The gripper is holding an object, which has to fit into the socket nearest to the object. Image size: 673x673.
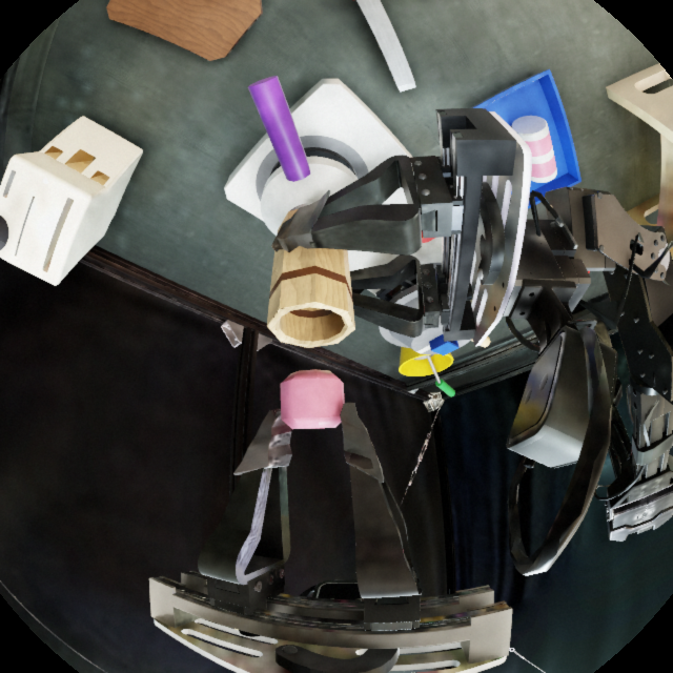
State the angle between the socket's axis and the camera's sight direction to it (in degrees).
59
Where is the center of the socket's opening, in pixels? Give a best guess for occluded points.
(311, 328)
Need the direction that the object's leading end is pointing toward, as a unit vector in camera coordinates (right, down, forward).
[-0.05, -0.95, 0.31]
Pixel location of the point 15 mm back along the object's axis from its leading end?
(313, 406)
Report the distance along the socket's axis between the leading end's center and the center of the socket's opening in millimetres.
26.1 mm
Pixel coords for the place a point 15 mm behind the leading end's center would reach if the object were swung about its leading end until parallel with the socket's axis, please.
(312, 405)
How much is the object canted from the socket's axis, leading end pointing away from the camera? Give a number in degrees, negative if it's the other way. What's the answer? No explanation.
-11
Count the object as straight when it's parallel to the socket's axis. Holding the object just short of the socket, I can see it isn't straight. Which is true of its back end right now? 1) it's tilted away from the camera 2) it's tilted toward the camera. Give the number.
1
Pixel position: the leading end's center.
(312, 373)
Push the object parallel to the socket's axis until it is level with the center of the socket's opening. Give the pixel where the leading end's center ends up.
(311, 325)
